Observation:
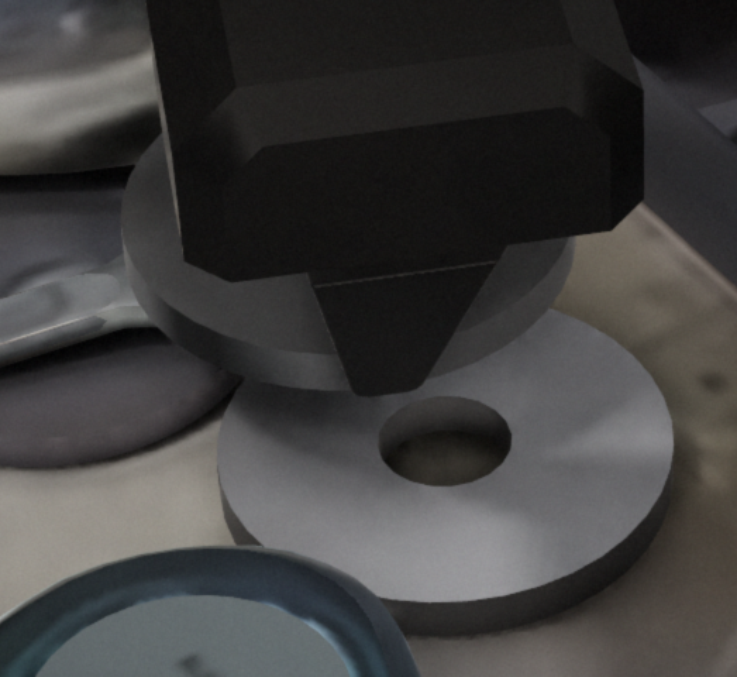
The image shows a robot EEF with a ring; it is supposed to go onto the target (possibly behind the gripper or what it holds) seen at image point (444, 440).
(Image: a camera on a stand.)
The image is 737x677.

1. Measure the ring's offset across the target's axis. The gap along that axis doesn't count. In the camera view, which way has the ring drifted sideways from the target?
To the left

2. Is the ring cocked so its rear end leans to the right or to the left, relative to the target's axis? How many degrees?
0.6° right

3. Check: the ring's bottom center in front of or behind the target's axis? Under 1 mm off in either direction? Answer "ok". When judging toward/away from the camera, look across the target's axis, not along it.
behind

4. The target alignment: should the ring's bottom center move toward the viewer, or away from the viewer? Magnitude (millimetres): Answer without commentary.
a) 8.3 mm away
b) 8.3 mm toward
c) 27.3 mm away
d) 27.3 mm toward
d

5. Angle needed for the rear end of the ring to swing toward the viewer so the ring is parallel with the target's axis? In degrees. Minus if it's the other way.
-0.6
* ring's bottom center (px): [350, 239]
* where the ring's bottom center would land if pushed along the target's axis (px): [356, 336]
